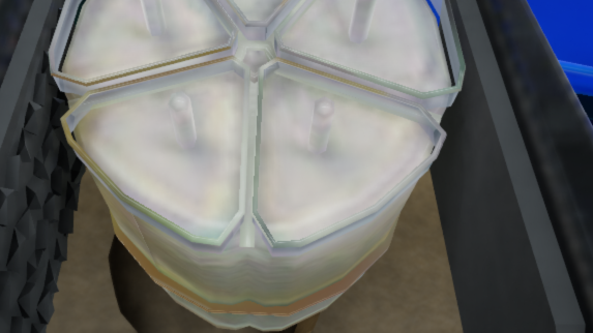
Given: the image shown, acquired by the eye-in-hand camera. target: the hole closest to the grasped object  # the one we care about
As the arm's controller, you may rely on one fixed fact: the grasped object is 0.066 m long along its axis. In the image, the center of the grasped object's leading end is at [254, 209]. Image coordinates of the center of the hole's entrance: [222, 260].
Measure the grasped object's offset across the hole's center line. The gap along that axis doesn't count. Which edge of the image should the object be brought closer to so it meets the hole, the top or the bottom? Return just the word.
bottom
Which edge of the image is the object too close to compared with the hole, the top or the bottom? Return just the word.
top
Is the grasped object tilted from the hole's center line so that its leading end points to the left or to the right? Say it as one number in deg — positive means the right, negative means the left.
+14
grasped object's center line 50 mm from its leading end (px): [255, 81]
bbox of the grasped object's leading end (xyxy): [134, 98, 376, 331]
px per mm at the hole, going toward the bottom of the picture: 5.6
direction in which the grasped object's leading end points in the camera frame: [0.03, 0.37, 0.93]
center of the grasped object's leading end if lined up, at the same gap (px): [251, 230]
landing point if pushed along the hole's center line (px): [224, 241]
